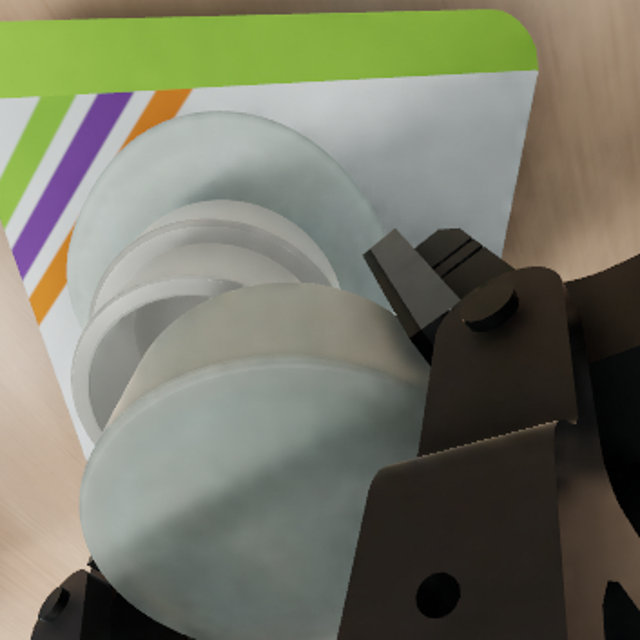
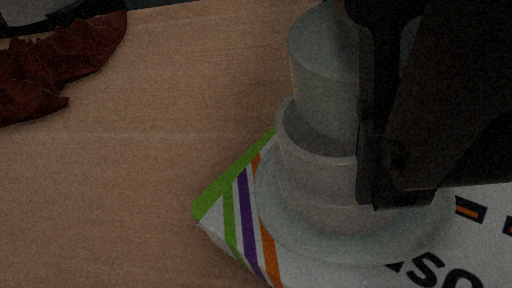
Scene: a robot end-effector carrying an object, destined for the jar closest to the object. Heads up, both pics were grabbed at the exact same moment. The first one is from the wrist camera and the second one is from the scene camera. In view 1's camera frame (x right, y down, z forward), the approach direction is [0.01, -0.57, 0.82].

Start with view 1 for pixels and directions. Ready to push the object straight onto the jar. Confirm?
Not yet. Shift the object 14.4 mm to the left and 2.3 mm toward the viewer. Then guide it straight on.
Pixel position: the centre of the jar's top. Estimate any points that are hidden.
(205, 409)
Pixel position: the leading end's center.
(288, 439)
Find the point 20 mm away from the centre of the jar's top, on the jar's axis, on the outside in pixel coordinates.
(182, 489)
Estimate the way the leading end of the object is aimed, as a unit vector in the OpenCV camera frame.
[0.00, -0.58, 0.81]
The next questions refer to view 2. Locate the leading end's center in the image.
(372, 89)
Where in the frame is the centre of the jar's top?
(338, 113)
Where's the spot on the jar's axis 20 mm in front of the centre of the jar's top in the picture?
(337, 62)
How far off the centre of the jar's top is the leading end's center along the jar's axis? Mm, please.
1.9 mm
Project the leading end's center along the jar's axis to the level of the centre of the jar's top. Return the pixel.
(371, 93)
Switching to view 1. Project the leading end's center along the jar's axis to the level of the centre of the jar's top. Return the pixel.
(289, 433)
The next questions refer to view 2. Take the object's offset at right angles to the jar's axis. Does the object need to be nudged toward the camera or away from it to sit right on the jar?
Toward it
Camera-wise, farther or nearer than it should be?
Farther
